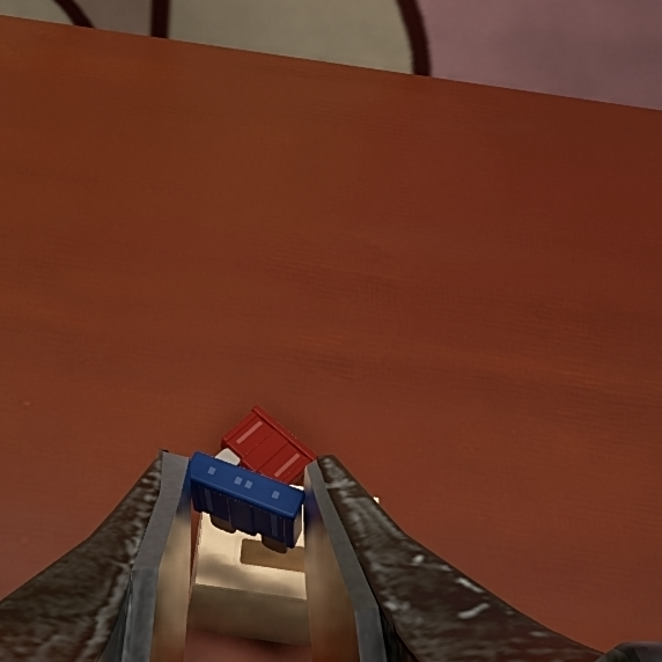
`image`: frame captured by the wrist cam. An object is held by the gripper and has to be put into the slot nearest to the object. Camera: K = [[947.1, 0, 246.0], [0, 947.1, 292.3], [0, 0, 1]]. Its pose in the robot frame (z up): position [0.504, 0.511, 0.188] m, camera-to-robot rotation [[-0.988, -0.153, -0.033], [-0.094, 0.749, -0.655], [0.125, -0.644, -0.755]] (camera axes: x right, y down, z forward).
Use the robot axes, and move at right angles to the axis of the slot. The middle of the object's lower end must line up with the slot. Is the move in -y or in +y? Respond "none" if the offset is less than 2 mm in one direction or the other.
-y
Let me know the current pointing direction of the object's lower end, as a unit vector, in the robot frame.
[-0.17, -0.02, -0.98]
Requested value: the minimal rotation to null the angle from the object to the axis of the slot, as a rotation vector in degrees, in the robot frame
[1, -10, 0]
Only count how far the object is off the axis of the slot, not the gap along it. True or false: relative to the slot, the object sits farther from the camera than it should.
False
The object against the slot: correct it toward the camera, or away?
away
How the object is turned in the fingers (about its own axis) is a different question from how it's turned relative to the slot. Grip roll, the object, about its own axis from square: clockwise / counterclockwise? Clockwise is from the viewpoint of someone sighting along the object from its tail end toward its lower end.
Clockwise
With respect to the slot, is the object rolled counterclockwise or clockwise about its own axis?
Clockwise
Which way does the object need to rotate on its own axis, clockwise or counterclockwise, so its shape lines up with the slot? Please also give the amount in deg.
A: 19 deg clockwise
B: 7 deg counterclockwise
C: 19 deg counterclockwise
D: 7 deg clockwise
C
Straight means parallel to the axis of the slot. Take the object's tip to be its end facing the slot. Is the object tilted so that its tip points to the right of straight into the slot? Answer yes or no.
yes
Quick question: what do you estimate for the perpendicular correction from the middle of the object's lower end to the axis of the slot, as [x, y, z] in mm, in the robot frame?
[-9.6, -5.4, 0.0]
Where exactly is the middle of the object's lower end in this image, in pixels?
[249, 539]
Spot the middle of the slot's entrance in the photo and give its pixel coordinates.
[291, 557]
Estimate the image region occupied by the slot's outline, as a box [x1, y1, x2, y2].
[239, 537, 342, 578]
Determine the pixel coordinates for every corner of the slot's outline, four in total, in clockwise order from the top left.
[242, 537], [342, 552], [341, 578], [239, 563]
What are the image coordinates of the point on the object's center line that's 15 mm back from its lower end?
[244, 497]
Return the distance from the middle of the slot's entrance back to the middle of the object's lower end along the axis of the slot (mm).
15.8 mm
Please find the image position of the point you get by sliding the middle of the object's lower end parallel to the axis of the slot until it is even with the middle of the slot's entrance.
[238, 577]
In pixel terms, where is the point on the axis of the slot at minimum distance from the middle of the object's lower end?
[305, 519]
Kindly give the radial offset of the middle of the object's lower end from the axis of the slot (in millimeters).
11.0 mm
